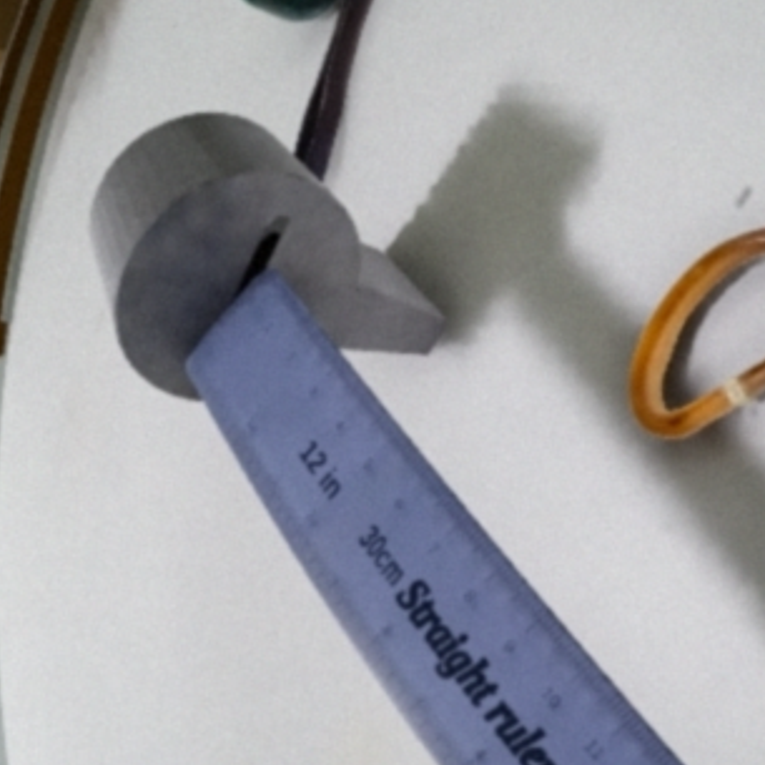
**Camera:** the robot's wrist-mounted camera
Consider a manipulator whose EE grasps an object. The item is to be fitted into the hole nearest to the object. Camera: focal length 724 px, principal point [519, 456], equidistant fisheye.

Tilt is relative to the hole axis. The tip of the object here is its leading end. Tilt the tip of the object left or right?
Right

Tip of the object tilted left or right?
Left

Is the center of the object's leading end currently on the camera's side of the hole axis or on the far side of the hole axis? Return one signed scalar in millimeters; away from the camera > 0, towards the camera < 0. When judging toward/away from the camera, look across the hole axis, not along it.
1

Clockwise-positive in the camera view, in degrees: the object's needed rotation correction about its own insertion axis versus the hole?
-19°

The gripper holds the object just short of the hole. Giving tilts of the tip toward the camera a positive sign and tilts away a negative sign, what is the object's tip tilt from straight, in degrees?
+6°

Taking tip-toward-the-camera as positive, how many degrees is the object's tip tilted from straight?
6 degrees

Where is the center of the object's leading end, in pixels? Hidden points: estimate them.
[225, 314]

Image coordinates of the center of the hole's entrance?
[243, 296]

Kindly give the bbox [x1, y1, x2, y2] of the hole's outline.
[215, 231, 279, 357]

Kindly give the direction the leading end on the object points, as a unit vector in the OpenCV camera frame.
[-0.61, -0.68, 0.42]

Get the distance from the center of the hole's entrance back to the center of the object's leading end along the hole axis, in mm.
1

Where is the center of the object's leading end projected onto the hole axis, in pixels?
[245, 298]

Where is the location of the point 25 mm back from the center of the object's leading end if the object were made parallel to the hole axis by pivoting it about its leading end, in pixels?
[261, 379]
